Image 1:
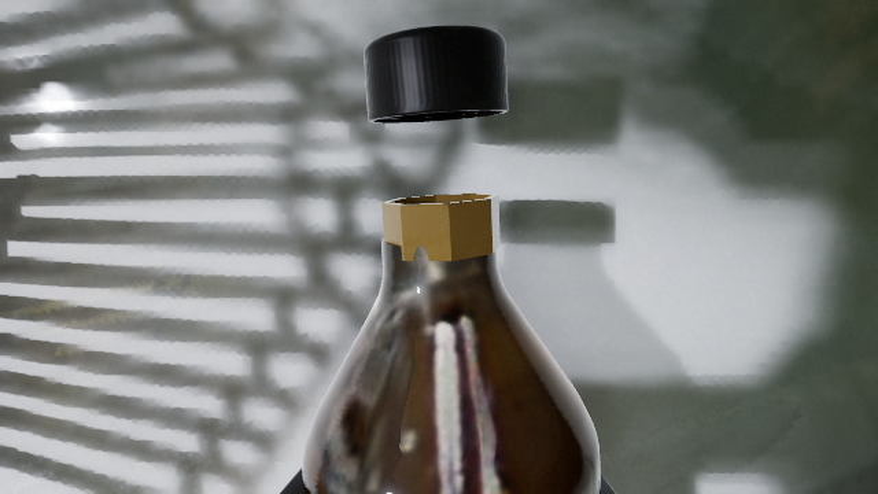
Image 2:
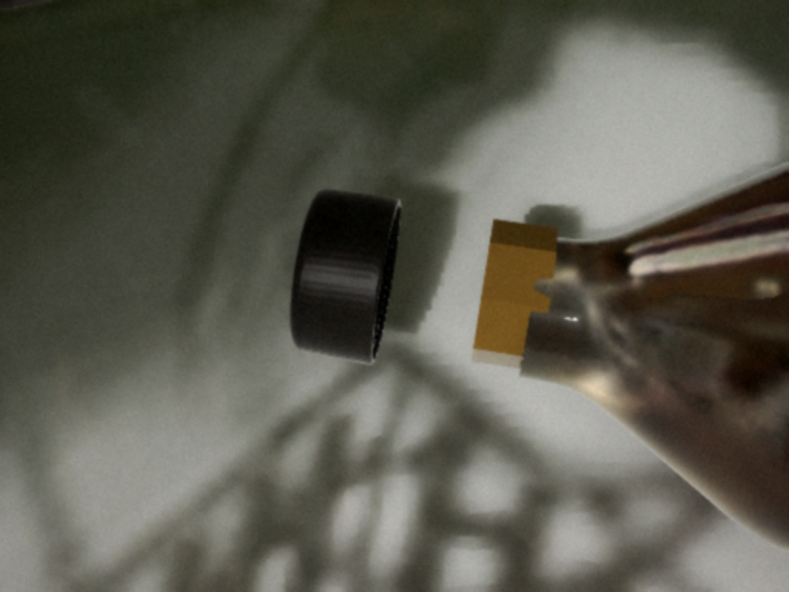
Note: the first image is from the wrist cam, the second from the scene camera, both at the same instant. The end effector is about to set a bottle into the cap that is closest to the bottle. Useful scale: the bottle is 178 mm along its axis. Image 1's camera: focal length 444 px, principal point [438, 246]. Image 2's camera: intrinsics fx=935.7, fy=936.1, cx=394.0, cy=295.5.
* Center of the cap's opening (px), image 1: [438, 116]
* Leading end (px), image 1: [440, 197]
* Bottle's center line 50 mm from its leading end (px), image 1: [452, 406]
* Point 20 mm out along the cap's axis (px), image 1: [443, 206]
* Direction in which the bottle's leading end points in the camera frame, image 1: [-0.06, -0.98, -0.17]
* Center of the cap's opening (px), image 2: [385, 282]
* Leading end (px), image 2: [481, 290]
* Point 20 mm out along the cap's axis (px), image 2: [492, 299]
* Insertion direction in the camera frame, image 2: [-0.98, -0.16, 0.08]
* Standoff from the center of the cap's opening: 17.5 mm
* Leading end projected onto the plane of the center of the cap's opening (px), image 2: [385, 274]
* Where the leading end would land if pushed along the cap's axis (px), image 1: [435, 115]

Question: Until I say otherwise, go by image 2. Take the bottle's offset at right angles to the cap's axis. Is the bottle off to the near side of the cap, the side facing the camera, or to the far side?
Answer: near

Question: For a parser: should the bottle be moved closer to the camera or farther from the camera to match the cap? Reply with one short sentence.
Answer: It should be moved farther from the camera.

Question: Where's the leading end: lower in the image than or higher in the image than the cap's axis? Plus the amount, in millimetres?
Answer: Higher, 1.4 mm

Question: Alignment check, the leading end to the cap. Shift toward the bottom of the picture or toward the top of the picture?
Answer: Down

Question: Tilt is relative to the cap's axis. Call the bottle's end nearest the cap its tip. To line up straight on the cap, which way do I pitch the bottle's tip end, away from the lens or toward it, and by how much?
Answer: Toward the lens, 2°

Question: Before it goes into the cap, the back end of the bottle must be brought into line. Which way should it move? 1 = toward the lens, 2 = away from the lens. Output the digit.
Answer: 2
